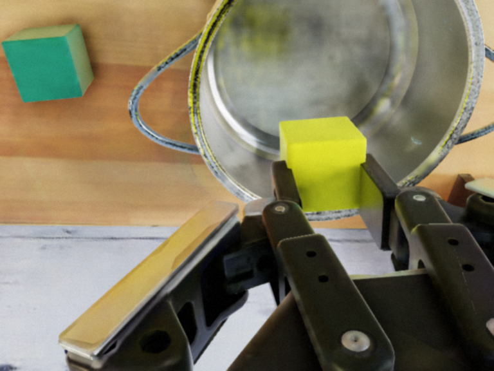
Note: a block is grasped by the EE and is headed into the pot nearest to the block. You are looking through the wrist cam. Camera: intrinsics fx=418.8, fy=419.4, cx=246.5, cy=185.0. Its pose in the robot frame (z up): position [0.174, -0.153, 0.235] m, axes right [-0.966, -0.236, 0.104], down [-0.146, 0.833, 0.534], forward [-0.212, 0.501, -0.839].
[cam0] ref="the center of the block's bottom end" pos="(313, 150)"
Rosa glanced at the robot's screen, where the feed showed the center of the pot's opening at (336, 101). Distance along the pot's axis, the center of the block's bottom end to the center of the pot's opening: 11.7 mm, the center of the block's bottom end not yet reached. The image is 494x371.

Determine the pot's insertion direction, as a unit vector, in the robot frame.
[0.00, 0.00, -1.00]

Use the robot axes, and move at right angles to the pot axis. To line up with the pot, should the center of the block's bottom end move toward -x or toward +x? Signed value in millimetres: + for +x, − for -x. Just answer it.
-7.3

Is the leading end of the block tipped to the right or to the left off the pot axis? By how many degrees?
right, 4 deg

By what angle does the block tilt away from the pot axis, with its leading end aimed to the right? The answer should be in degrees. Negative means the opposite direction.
4

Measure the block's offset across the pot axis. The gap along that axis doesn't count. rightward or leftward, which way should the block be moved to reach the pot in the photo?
rightward

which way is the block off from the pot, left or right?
left

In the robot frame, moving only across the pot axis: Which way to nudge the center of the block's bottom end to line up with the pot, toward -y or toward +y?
-y

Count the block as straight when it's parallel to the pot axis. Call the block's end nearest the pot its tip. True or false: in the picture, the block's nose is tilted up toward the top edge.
False

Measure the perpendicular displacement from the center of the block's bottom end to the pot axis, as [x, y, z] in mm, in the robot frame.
[-7.3, -20.0, 0.0]

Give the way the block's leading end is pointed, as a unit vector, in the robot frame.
[-0.09, 0.10, -0.99]

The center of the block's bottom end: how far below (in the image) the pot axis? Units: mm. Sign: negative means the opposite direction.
17.7

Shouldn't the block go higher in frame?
Yes

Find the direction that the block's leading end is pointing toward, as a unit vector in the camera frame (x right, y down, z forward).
[-0.03, -0.44, 0.90]

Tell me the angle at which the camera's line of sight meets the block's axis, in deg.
24 deg

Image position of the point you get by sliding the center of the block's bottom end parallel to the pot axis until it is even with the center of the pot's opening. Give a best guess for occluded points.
(307, 138)

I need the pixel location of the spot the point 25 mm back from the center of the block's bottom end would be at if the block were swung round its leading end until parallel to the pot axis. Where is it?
(328, 180)
